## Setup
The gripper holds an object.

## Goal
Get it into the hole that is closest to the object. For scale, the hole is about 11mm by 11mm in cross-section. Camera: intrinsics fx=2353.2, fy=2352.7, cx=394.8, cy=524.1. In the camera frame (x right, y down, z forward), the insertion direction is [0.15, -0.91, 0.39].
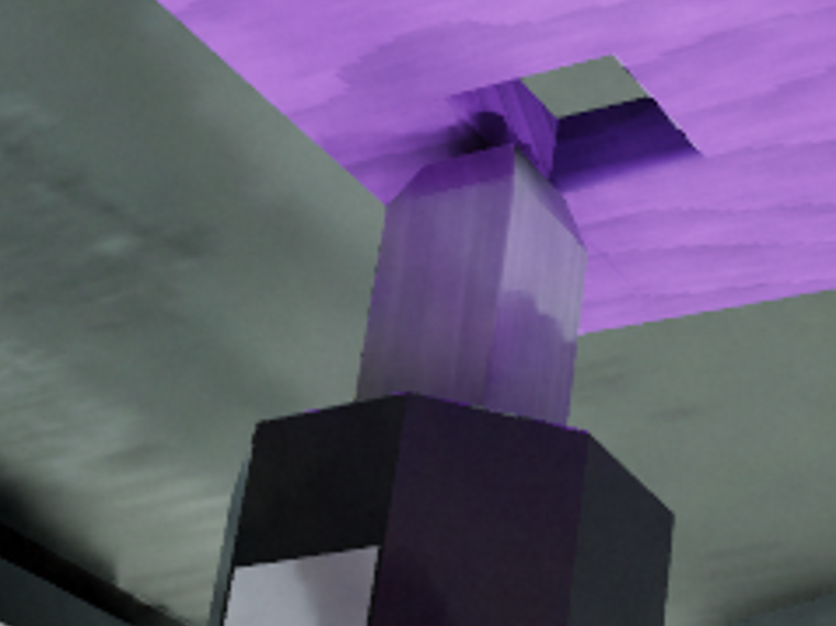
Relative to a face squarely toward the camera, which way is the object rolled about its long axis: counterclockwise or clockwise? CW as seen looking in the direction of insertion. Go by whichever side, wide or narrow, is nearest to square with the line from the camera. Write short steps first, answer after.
Across its leading end, its midline runs from (443, 193) to (547, 167)
Square to the camera, that would run from (434, 172) to (555, 189)
So it's rolled about 36° counterclockwise
Answer: Counterclockwise

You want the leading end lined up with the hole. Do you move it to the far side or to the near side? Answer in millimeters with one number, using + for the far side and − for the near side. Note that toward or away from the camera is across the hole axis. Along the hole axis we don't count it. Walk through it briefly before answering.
Leading end at (494, 180), hole at (577, 129)
Gap along the axis ≈ 2.5 mm
Pushed straight in, it lands at (499, 148)
Its miss has a component of 30.4 px to the far side
Scale that way ≈ 8.28 px/mm
Offset = 30.4 / 8.28 = 3.7 mm
Answer: -3.7

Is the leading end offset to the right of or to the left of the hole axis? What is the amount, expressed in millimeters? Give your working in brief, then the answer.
Leading end at (494, 180), hole at (577, 129)
Gap along the axis ≈ 2.5 mm
Pushed straight in, it lands at (499, 148)
Its miss has a component of 74.2 px left
Scale that way ≈ 15.11 px/mm
Offset = 74.2 / 15.11 = 4.9 mm
Answer: Left, 4.9 mm

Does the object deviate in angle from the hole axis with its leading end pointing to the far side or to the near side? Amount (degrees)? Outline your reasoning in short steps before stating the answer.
Leading end at (494, 180)
20 mm back along its center line: (456, 444)
If it were straight, that would be at (451, 449)
The difference has a component of 5.6 px to the near side
At about 6.74 px/mm, that's 5.6 / 6.74 = 0.8 mm
Its back end leans asin(0.8 / 20) = 2° that way, so its leading end points to the far side
Answer: Far side, 2 degrees
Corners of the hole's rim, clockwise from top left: (455, 99), (611, 60), (698, 158), (546, 191)
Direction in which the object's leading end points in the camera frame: [0.14, -0.89, 0.43]
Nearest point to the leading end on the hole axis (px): (572, 162)
